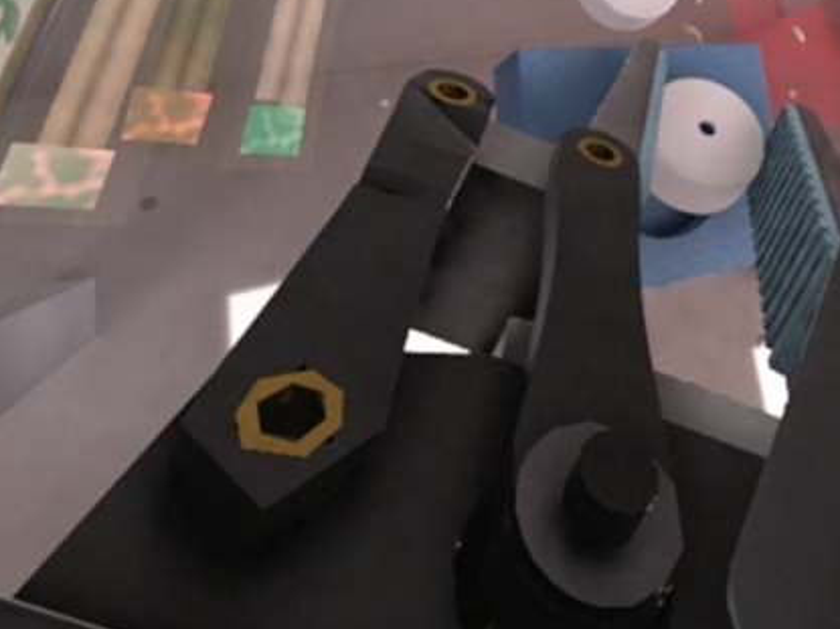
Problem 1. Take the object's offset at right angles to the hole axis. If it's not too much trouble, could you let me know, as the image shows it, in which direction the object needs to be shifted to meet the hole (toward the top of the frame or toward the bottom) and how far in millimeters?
Toward the bottom of the frame, 0.9 mm

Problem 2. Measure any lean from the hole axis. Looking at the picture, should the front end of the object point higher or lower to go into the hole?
higher

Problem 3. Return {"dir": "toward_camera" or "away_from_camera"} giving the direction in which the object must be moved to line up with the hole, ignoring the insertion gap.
{"dir": "toward_camera"}
